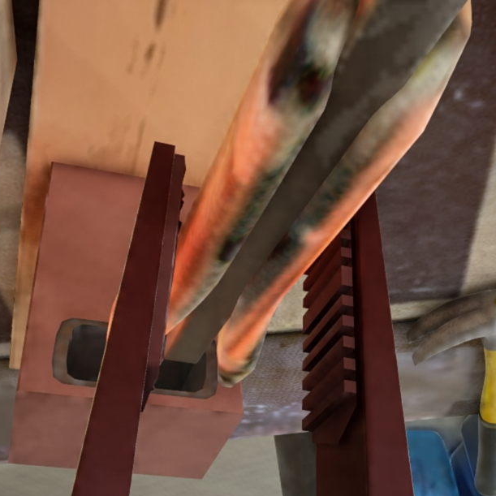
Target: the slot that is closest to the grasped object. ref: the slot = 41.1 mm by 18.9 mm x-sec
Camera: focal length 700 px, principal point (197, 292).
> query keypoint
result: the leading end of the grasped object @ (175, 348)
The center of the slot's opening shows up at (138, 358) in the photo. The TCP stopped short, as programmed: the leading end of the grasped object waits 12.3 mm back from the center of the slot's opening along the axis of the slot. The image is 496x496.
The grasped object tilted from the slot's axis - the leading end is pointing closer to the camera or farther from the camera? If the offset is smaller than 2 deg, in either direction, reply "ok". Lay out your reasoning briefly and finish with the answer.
Leading end at (175, 348)
50 mm back along its center line: (221, 275)
If it were straight, that would be at (227, 228)
The difference has a component of 40.5 px closer to the camera
At about 3.3 px/mm, that's 40.5 / 3.3 = 12.3 mm
Its back end leans asin(12.3 / 50) = 14° that way, so its leading end points farther from the camera
Answer: Farther
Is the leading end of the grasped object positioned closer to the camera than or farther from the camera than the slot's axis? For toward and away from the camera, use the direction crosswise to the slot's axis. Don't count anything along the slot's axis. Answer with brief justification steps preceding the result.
Leading end at (175, 348), slot at (138, 358)
Gap along the axis ≈ 12.3 mm
Pushed straight in, it lands at (165, 371)
Its miss has a component of 2.3 px closer to the camera
Scale that way ≈ 2.89 px/mm
Offset = 2.3 / 2.89 = 0.8 mm
Answer: Closer
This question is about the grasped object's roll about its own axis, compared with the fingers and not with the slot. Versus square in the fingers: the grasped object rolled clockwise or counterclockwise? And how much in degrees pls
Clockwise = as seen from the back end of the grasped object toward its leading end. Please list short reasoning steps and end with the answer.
Across its leading end, its midline runs from (108, 338) to (240, 358)
Square in the fingers, that would run from (108, 336) to (240, 360)
So it's rolled about 2° counterclockwise
Answer: Counterclockwise, 2 deg
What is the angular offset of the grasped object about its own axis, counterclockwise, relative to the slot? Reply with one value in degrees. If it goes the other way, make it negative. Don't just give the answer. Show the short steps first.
Across its leading end, its midline runs from (108, 338) to (240, 358)
Matched to the slot, that would run from (108, 341) to (240, 355)
So it's rolled about 2° clockwise
Answer: -2
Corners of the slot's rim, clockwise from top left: (70, 322), (205, 339), (207, 394), (64, 378)
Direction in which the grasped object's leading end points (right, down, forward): [-0.22, 0.38, 0.90]
